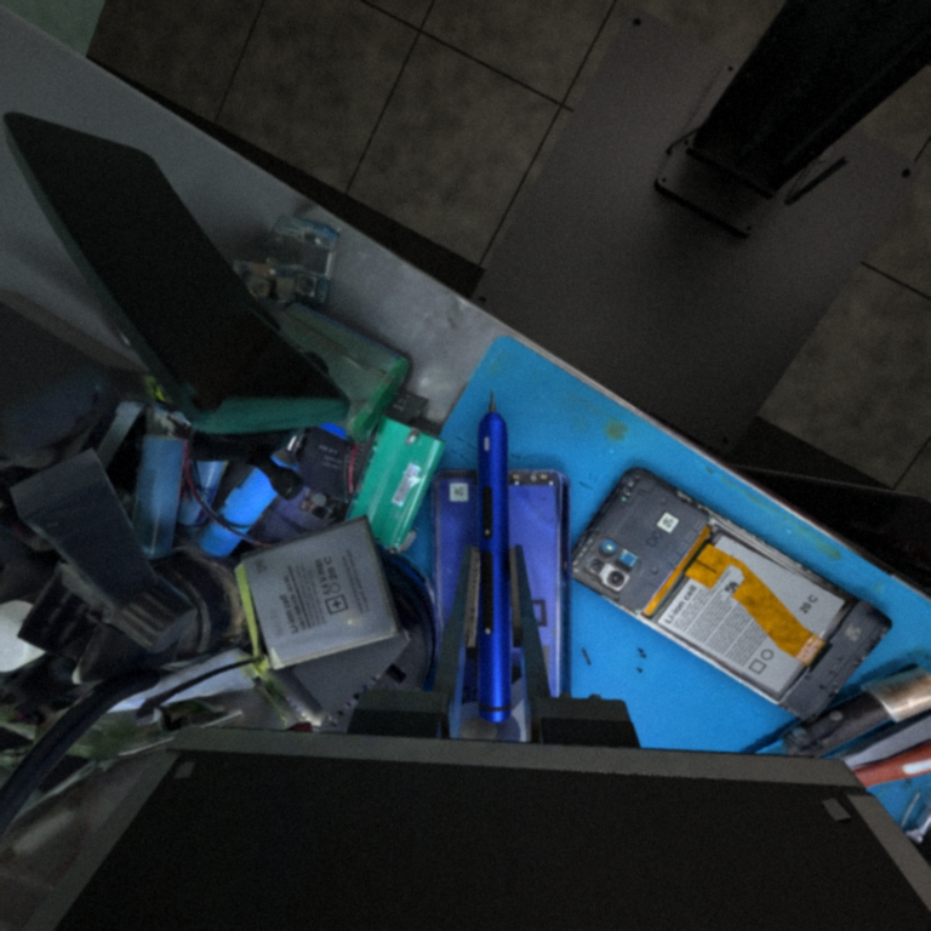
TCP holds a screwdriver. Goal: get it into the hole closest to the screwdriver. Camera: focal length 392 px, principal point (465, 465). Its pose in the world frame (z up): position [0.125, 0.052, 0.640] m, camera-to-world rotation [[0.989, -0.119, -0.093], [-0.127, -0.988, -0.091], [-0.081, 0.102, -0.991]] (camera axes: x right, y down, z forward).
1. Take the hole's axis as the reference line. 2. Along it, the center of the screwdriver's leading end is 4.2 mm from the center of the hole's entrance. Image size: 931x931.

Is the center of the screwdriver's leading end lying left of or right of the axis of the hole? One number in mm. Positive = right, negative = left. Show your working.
Leading end at (494, 716), hole at (479, 730)
Gap along the axis ≈ 4.2 mm
Pushed straight in, it lands at (495, 724)
Its miss has a component of 16.2 px right
Scale that way ≈ 2.06 px/mm
Offset = 16.2 / 2.06 = 7.9 mm
Answer: 7.9
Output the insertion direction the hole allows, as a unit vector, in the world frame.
[-0.11, -0.99, 0.00]
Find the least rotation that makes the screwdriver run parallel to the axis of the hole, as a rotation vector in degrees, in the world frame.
[13, -1, 0]
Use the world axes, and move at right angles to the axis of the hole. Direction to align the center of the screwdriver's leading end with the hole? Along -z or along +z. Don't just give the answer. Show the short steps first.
Move right ≈ -7.8 mm, along [0.99, -0.11, -0.04]
Move farther from the camera ≈ -3.9 mm, along [-0.04, 0.00, -1.00]
z: -7.8 × -0.04 + -3.9 × -1.0 = 4.2 mm
Answer: +z
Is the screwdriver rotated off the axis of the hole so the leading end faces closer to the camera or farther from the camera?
closer
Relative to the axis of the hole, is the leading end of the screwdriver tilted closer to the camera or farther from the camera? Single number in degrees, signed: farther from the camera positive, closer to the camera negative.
-13
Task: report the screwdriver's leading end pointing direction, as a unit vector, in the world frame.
[-0.11, -0.97, 0.22]
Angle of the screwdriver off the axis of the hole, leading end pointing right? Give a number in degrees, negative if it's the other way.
-1
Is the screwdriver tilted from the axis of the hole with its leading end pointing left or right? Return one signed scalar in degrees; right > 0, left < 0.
-1
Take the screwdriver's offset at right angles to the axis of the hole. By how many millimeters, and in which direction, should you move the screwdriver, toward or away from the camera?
3.9 mm toward the camera
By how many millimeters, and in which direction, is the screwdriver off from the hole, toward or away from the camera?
3.9 mm away from the camera
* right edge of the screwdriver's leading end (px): (511, 716)
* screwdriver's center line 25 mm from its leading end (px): (494, 662)
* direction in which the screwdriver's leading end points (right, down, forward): [0.00, 0.99, -0.12]
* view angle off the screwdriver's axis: 64°
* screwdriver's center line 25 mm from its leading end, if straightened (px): (494, 668)
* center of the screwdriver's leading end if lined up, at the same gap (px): (478, 722)
